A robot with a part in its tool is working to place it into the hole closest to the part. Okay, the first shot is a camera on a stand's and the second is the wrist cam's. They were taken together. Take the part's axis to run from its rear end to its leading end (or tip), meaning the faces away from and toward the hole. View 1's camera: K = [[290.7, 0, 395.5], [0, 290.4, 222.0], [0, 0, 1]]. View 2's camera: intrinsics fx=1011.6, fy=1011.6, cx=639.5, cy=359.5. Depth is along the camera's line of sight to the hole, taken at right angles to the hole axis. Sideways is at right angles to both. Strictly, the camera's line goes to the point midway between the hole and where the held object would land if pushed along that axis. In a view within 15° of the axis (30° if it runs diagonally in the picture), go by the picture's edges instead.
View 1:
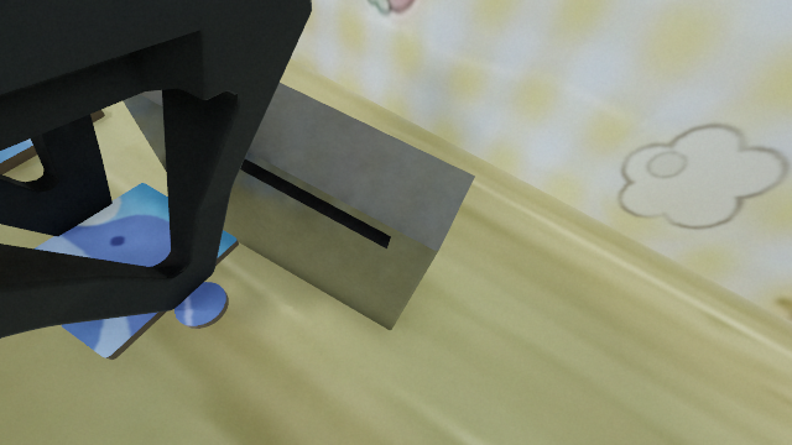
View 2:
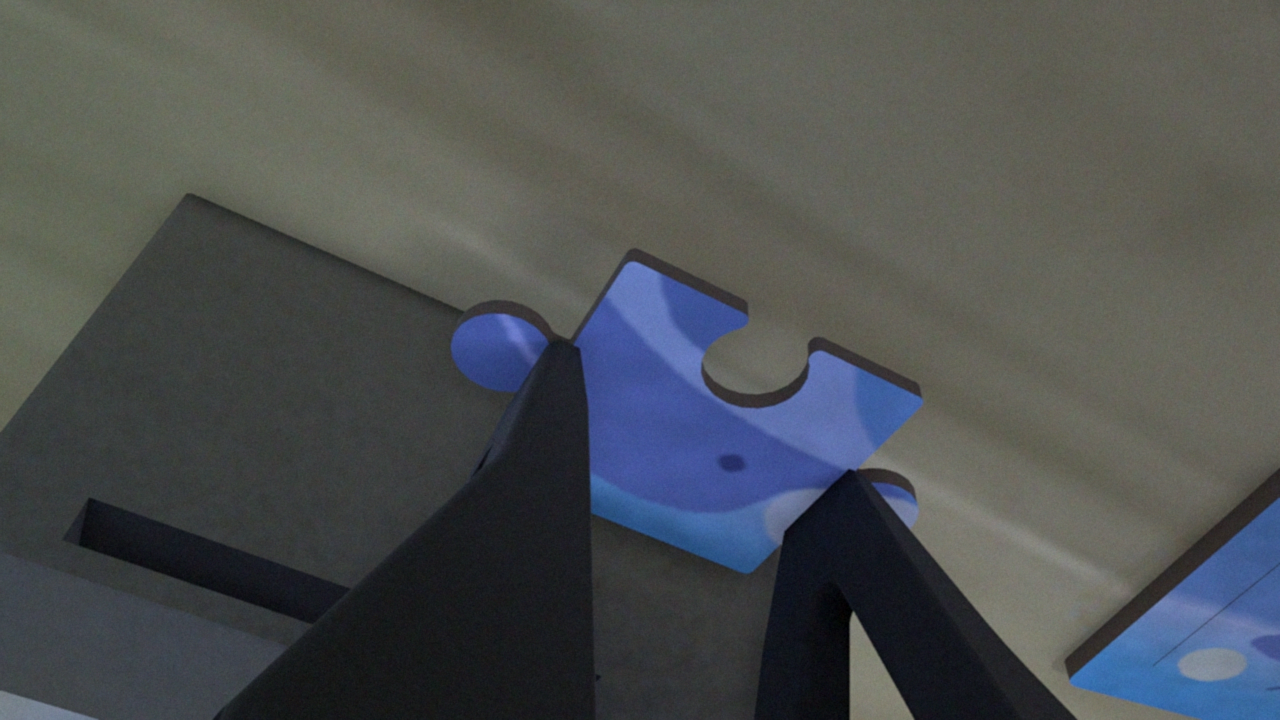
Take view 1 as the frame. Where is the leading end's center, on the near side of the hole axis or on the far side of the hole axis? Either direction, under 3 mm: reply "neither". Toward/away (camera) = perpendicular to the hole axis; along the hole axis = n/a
Far side
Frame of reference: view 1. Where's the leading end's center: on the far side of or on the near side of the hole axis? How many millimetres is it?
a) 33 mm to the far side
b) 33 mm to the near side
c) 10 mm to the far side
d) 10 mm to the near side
a
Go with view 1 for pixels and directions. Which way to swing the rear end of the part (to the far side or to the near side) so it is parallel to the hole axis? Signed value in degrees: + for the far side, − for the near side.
-1
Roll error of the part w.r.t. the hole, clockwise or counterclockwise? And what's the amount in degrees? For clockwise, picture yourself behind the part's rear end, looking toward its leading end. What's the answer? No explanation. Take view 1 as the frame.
0°
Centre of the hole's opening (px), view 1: (285, 187)
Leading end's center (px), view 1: (190, 212)
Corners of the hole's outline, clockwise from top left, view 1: (188, 128), (391, 236), (387, 249), (196, 145)
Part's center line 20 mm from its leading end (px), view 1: (129, 257)
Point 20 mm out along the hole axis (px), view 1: (230, 236)
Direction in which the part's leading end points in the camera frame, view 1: [0.46, -0.67, 0.58]
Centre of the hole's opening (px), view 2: (354, 614)
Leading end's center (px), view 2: (624, 518)
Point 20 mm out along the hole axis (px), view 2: (405, 526)
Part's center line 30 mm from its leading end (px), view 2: (740, 378)
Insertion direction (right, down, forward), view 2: [-0.46, 0.64, 0.61]
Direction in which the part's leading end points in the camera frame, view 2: [-0.47, 0.65, 0.60]
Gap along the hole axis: 13 mm
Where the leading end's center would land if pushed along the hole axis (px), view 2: (583, 568)
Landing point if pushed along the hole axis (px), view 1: (223, 187)
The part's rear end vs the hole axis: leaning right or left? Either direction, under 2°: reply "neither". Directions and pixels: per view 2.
neither
